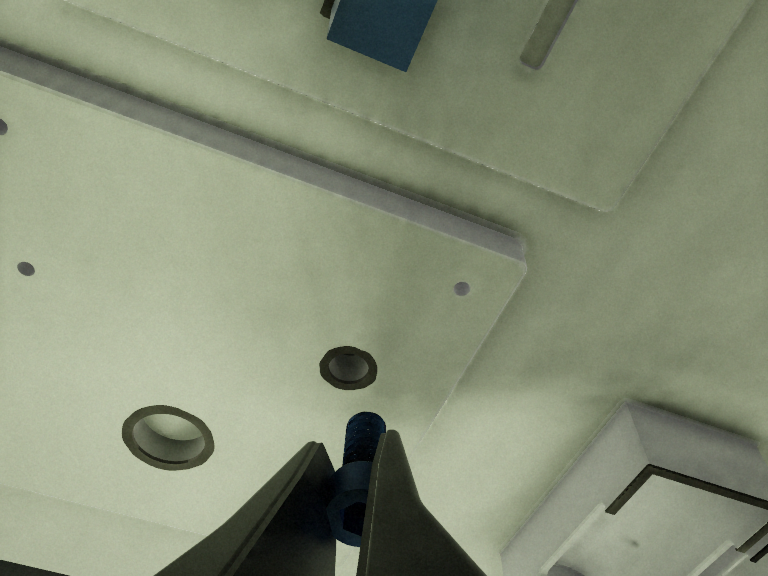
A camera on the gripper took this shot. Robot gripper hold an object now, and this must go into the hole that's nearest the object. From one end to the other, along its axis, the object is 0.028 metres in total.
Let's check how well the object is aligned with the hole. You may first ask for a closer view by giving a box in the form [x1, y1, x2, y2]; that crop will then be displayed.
[230, 300, 500, 570]
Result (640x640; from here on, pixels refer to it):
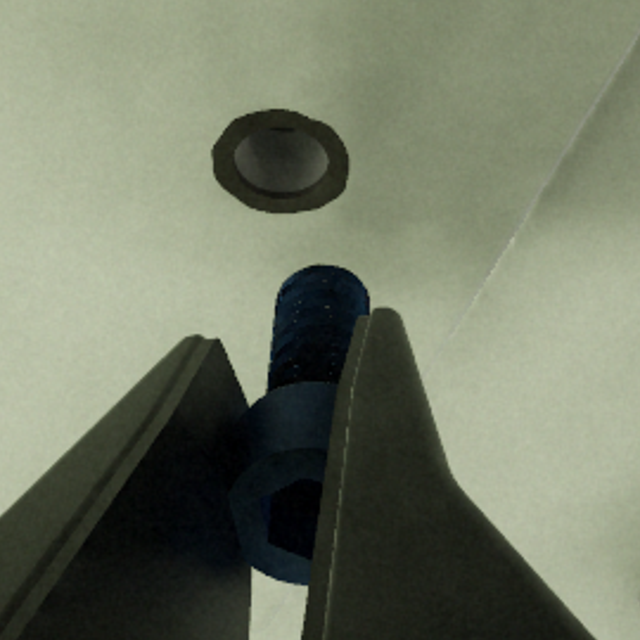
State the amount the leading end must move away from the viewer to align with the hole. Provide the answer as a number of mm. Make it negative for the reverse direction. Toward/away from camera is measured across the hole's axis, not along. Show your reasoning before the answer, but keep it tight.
Leading end at (322, 300), hole at (280, 163)
Gap along the axis ≈ 12.2 mm
Pushed straight in, it lands at (327, 206)
Its miss has a component of 39.8 px away from the viewer
Scale that way ≈ 8.01 px/mm
Offset = 39.8 / 8.01 = 5.0 mm
Answer: -5.0
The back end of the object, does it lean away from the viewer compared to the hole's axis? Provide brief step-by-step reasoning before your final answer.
If it were straight, the object would be seen about 46° from end-on
It's seen about 34° from end-on
Its back end leans 46 - 34 = 12° toward the viewer, so its leading end points away from the viewer
Answer: no
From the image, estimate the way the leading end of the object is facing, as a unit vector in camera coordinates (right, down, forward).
[0.01, -0.38, 0.92]
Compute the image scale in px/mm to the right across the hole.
10.8
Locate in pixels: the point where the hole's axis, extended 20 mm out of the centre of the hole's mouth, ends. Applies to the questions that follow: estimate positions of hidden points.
(267, 323)
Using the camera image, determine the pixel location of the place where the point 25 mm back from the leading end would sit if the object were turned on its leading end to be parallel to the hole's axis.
(311, 540)
